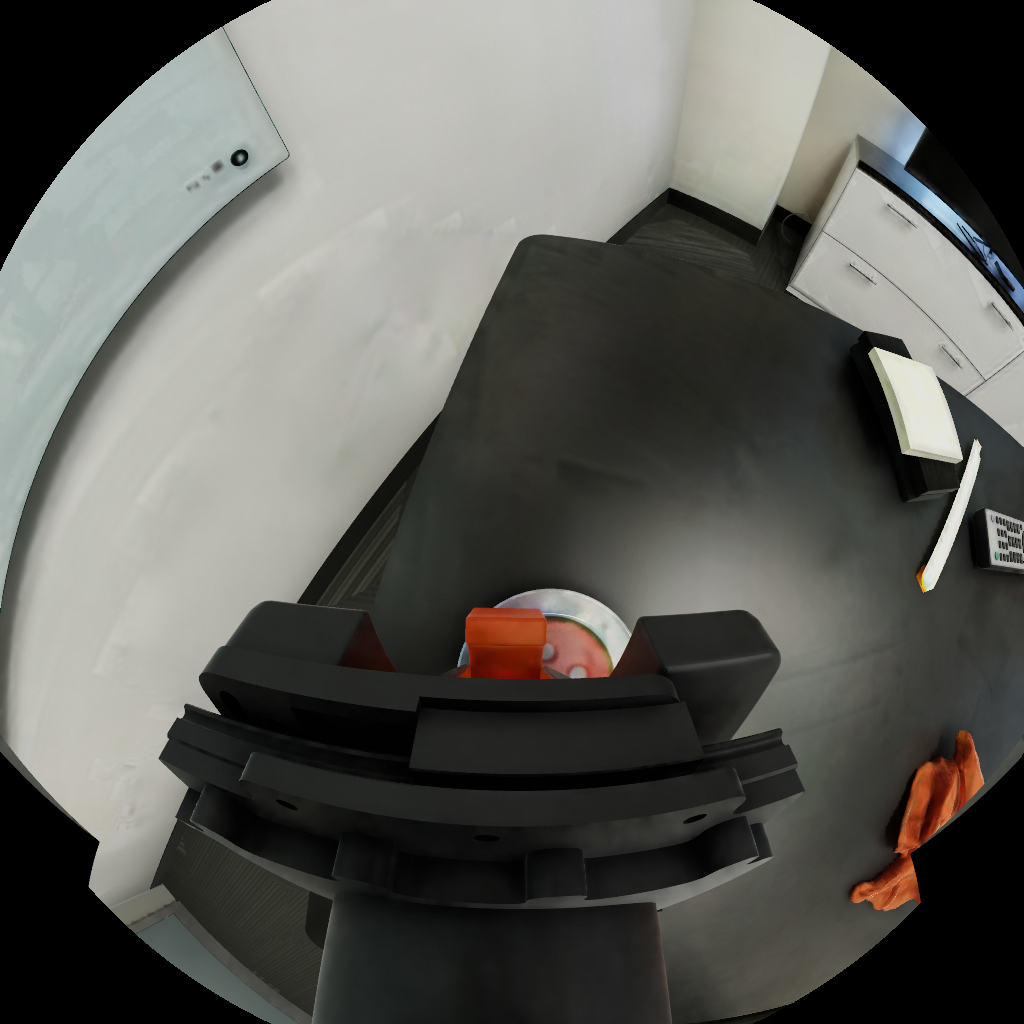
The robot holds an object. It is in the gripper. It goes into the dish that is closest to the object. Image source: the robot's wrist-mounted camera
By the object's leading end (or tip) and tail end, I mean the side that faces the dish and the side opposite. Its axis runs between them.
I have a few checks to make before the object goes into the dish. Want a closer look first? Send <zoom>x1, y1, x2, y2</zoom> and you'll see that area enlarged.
<zoom>270, 460, 690, 880</zoom>
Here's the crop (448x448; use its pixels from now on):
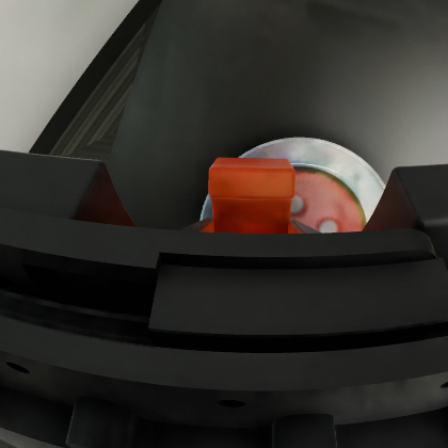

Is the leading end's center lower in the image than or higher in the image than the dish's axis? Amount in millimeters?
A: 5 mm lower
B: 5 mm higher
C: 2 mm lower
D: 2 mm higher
B

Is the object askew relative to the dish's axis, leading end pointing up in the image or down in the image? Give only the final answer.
Up

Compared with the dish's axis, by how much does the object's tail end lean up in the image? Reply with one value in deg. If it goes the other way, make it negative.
-9

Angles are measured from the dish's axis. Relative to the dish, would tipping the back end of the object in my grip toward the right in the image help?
No

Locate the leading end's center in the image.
(251, 228)

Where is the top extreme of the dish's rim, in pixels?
(297, 141)

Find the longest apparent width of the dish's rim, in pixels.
192 px

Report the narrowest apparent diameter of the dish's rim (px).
182 px

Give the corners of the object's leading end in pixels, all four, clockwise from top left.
(216, 156), (288, 158), (284, 292), (215, 291)

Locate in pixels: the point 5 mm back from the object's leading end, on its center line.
(251, 231)

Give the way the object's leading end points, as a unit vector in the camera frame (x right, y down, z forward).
[-0.01, 0.12, 0.99]

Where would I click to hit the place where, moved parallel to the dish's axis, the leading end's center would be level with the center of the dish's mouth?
(253, 226)

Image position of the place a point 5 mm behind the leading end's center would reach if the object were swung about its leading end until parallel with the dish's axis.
(249, 230)

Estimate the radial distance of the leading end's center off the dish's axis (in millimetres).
20 mm
